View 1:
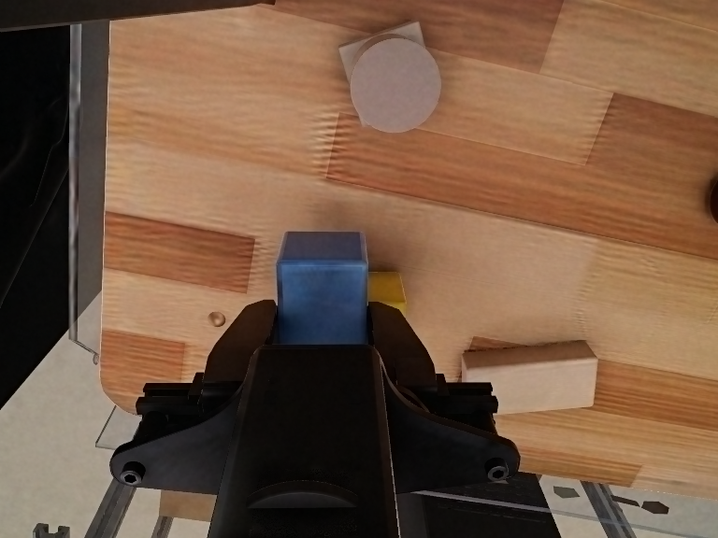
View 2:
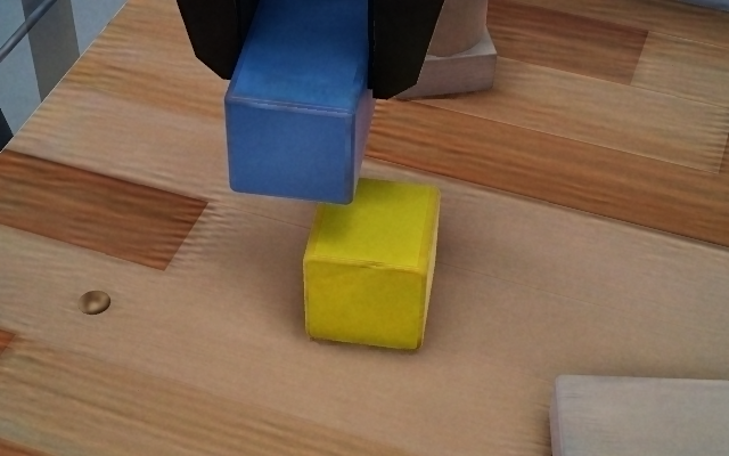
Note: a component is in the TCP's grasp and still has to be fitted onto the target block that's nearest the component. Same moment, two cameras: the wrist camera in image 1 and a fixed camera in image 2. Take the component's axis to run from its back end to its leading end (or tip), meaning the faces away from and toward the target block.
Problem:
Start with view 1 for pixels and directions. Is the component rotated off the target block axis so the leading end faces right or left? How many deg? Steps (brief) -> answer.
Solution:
Leading end at (324, 304)
20 mm back along its center line: (323, 331)
If it were straight, that would be at (322, 331)
The difference has a component of 0.5 px right
At about 2.86 px/mm, that's 0.5 / 2.86 = 0.2 mm
Its back end leans asin(0.2 / 20) = 1° that way, so its leading end points left
So: Left, 1 degree

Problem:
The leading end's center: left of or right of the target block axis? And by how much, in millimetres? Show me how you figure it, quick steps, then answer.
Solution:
Leading end at (324, 304), target block at (369, 333)
Gap along the axis ≈ 12.1 mm
Pushed straight on, it lands at (325, 289)
Its miss has a component of 43.6 px left
Scale that way ≈ 2.44 px/mm
Offset = 43.6 / 2.44 = 17.9 mm
So: Left, 17.9 mm

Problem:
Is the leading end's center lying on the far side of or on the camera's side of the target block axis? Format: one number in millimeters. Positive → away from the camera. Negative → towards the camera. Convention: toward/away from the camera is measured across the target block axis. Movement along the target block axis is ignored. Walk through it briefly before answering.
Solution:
View 1: leading end at (324, 304), target block at (369, 333)
View 2: leading end at (313, 118), target block at (373, 219)
Let g be the gap along the axis, d the offset away from view 1's camera, and s the offset to the right in view 1
s ≈ -17.9 mm
In view 1 it looks -12.6 mm out along the axis: 0.53 g + 0.85 d + 0.06 s = -12.6
In view 2 it looks 24.7 mm out along the axis: 0.71 g - 0.7 d - 0.07 s = 24.7
Solving: g = 12.2 mm, d = -21.1 mm
So: -21.1
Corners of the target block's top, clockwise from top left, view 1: (335, 301), (406, 302), (402, 364), (334, 364)
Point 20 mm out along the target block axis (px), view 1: (371, 361)
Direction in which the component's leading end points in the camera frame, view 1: [-0.03, -0.42, 0.91]
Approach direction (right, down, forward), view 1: [-0.02, -0.43, 0.90]
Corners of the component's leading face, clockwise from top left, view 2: (279, 39), (388, 51), (352, 209), (228, 194)
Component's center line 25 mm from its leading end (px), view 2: (312, 36)
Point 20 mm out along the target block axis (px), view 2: (375, 157)
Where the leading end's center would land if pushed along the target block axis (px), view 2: (314, 155)
